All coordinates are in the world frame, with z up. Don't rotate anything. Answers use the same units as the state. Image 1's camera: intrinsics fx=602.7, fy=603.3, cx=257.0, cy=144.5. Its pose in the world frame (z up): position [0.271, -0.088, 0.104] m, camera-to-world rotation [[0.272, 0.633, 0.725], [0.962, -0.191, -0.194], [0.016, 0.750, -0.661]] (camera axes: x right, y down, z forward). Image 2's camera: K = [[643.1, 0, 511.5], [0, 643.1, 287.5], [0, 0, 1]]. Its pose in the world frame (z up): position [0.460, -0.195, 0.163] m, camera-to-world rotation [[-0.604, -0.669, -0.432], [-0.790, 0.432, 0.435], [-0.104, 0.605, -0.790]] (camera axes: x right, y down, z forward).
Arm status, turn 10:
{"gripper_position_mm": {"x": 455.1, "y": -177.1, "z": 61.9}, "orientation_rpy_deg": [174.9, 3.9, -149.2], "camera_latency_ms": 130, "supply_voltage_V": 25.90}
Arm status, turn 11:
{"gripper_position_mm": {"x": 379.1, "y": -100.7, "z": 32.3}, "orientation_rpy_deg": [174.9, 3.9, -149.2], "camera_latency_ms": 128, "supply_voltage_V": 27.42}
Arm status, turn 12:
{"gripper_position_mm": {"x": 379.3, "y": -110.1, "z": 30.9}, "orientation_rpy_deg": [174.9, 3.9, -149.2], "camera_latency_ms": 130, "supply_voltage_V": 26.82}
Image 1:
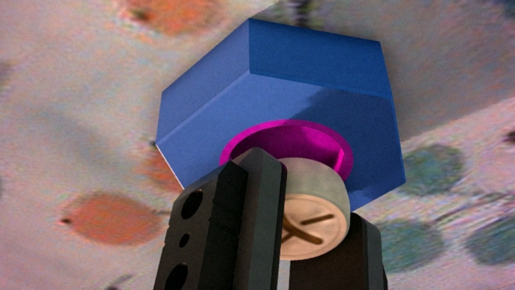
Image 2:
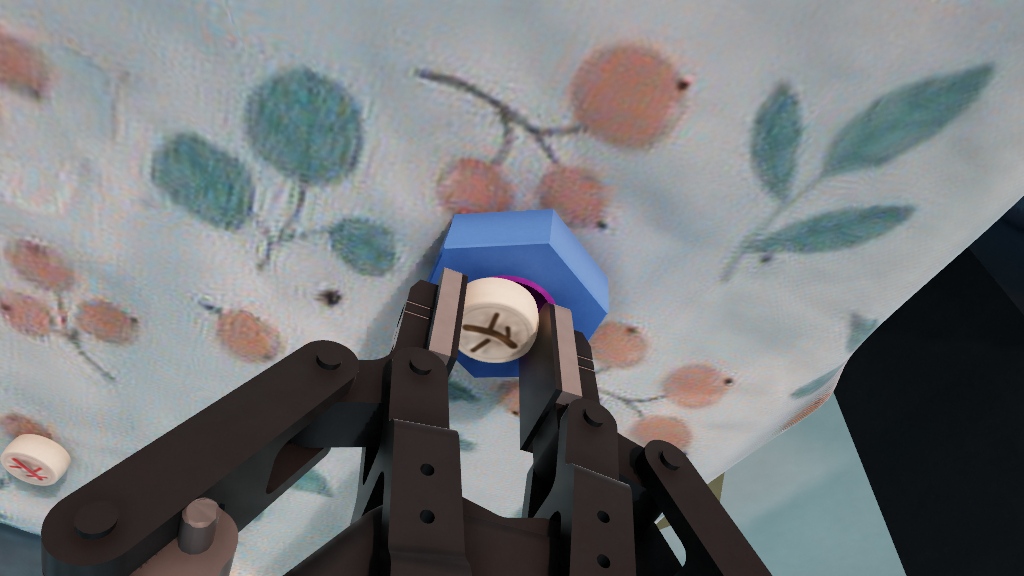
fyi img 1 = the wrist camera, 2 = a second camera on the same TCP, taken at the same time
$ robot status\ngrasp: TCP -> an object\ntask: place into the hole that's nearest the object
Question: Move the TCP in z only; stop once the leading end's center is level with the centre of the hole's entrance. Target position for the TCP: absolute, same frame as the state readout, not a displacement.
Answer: {"x": 379.3, "y": -110.1, "z": 27.7}
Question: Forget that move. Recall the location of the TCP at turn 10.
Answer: {"x": 455.1, "y": -177.1, "z": 61.9}
